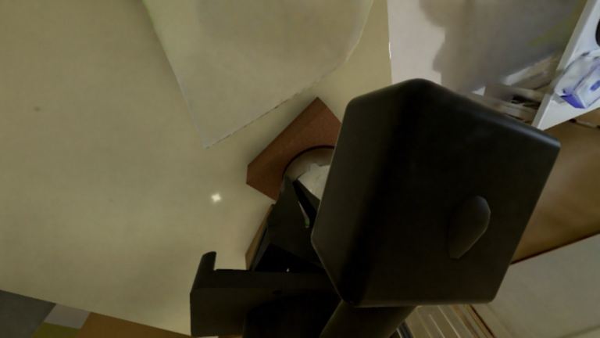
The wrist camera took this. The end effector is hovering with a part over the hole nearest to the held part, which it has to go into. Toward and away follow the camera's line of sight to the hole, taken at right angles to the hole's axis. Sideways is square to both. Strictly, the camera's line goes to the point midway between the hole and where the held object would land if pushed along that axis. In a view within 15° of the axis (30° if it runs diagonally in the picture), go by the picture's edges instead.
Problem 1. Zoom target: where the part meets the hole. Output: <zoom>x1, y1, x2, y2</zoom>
<zoom>240, 110, 360, 230</zoom>
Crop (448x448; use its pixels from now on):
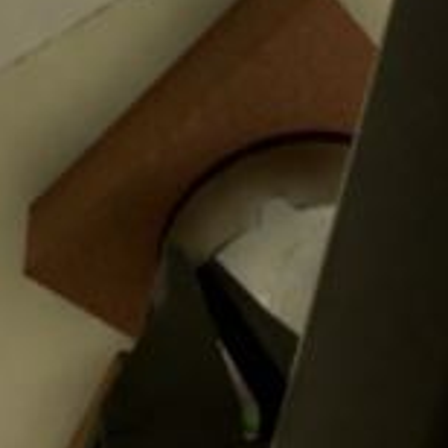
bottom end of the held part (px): (295, 263)
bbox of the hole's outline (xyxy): [156, 130, 423, 350]
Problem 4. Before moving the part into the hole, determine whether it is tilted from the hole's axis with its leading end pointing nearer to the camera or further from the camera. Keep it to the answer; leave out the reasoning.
further
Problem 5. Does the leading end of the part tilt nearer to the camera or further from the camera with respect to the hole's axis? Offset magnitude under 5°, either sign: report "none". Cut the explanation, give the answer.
none
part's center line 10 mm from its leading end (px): (303, 285)
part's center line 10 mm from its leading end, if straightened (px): (305, 285)
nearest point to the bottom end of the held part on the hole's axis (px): (297, 263)
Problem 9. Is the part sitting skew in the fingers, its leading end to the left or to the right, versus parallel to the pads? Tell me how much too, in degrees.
0°
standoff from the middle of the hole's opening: 5.3 mm
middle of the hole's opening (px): (293, 252)
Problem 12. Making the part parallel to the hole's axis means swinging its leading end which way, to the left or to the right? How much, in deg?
left, 1°
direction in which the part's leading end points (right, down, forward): [-0.14, -0.55, 0.83]
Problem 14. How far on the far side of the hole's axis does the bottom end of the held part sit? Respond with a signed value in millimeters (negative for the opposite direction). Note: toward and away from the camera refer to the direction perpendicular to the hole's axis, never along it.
-0.3
